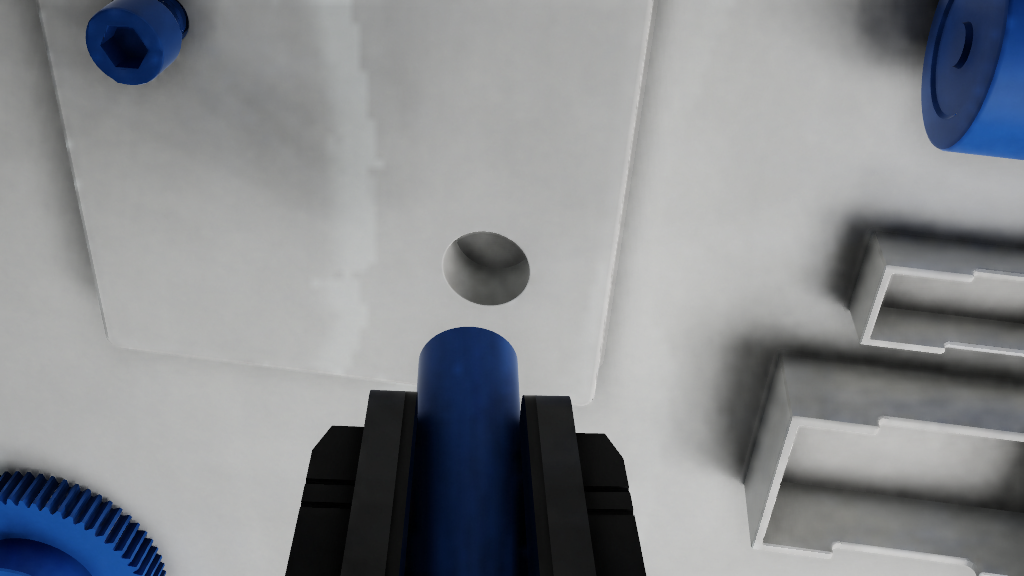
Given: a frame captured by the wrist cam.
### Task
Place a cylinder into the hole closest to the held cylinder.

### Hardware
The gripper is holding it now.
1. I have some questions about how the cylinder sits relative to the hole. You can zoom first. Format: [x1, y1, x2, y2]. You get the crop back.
[250, 30, 770, 550]
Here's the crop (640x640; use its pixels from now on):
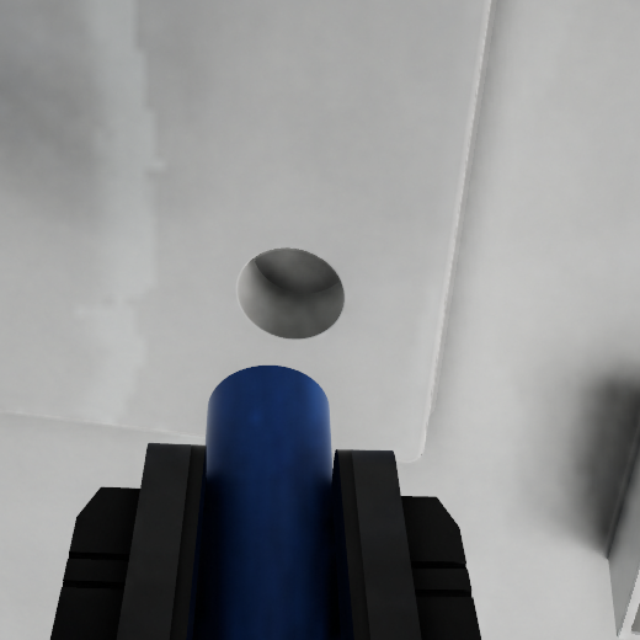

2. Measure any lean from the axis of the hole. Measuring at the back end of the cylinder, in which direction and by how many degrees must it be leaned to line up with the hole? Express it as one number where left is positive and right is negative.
+9°

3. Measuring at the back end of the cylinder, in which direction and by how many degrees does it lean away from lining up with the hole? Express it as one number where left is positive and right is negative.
-9°

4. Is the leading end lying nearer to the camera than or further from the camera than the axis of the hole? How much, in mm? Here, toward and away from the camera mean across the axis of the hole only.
nearer, 3.8 mm

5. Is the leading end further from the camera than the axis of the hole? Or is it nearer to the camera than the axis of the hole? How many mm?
nearer, 3.8 mm

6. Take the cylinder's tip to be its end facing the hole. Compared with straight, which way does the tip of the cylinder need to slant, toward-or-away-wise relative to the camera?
Away from the camera

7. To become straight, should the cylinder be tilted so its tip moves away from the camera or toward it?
It should be tilted so its tip moves away from the camera.
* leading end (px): (268, 409)
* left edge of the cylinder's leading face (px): (208, 400)
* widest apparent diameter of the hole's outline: 106 px
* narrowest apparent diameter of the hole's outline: 87 px
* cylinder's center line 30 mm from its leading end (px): (267, 587)
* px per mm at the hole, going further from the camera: 5.3
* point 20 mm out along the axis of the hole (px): (271, 370)
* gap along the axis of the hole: 33.4 mm
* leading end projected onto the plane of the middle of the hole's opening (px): (301, 276)
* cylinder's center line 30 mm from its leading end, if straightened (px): (228, 574)
